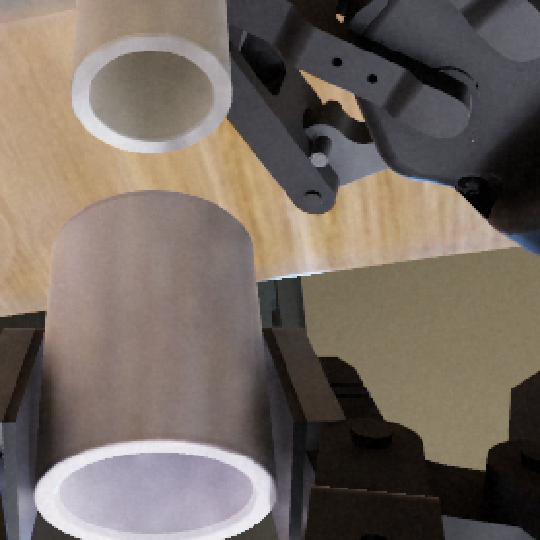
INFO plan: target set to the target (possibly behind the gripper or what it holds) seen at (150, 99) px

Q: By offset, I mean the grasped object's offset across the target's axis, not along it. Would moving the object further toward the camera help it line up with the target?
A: Yes
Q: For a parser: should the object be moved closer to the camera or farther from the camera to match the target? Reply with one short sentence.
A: It should be moved closer to the camera.
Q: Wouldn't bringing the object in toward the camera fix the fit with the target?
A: Yes
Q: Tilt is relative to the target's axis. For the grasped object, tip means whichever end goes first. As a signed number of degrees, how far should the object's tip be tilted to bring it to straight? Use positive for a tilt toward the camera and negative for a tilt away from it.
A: +3°
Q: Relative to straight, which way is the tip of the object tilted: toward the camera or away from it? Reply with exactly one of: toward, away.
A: away
